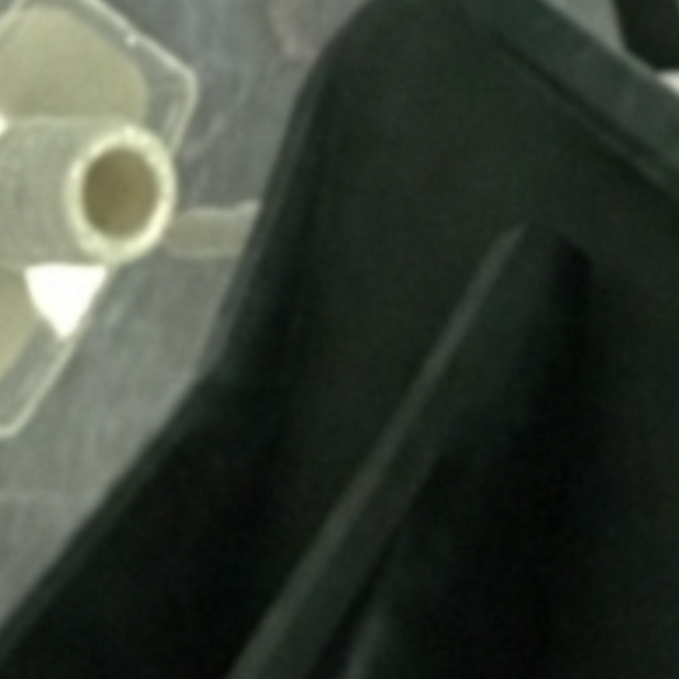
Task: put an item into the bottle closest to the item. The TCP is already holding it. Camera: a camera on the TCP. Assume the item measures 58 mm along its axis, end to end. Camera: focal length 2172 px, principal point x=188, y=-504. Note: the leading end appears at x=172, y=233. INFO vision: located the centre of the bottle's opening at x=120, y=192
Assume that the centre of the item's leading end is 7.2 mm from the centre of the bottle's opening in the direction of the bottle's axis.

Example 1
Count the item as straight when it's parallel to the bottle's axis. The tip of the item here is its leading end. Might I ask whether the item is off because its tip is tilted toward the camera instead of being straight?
No
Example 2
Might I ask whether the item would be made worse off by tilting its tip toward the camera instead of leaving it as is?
No
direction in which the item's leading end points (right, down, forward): [-0.51, 0.29, 0.81]
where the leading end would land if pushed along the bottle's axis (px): x=122, y=233
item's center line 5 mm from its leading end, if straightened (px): x=209, y=233
